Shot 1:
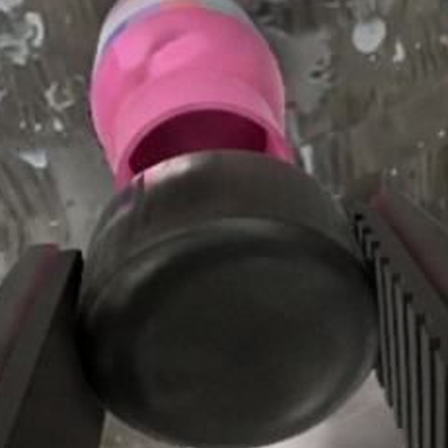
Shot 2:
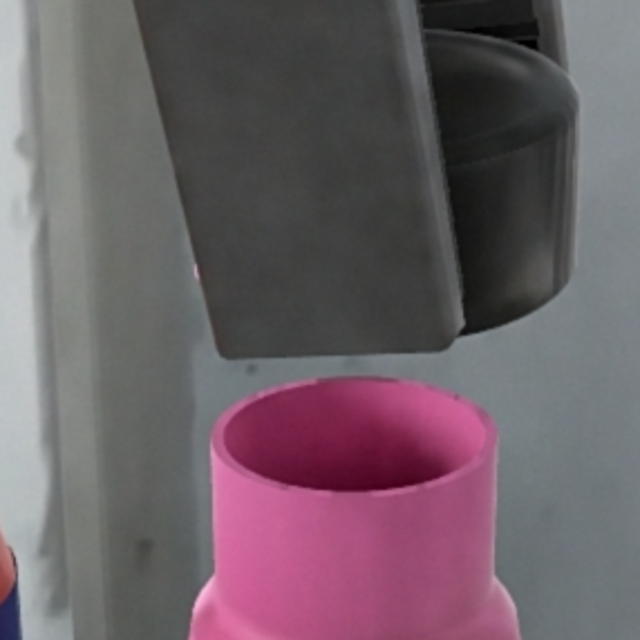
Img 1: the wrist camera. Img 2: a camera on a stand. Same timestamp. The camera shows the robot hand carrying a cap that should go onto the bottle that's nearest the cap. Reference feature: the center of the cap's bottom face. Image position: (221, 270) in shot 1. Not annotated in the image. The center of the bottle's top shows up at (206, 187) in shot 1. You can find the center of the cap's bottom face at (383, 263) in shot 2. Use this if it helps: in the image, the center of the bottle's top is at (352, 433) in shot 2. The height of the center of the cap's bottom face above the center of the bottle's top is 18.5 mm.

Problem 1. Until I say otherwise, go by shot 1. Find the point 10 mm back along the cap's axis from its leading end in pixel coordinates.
(226, 316)
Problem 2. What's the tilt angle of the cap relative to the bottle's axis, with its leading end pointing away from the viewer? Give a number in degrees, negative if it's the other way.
0
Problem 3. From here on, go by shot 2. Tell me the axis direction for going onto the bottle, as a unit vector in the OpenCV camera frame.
[0.08, 0.89, 0.46]
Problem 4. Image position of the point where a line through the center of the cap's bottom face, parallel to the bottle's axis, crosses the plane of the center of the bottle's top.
(382, 438)
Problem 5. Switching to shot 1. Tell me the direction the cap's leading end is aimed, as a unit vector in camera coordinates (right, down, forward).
[-0.07, -0.28, 0.96]
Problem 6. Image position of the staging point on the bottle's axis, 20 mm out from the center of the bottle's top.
(222, 256)
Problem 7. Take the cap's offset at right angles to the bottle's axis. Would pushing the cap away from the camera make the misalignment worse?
Yes
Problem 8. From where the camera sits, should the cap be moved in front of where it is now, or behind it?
in front
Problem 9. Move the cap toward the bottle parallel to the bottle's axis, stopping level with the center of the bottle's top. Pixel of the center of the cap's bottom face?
(207, 205)
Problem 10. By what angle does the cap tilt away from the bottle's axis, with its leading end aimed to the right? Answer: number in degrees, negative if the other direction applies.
3
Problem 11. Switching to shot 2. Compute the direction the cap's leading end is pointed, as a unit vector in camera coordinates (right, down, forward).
[0.10, 0.86, 0.50]
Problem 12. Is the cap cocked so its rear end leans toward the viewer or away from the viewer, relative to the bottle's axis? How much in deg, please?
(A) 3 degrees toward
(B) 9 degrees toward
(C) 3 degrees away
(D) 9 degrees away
A
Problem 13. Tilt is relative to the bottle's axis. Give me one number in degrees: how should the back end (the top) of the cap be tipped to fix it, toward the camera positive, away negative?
-3°
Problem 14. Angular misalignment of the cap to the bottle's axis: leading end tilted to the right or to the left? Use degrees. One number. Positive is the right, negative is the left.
1
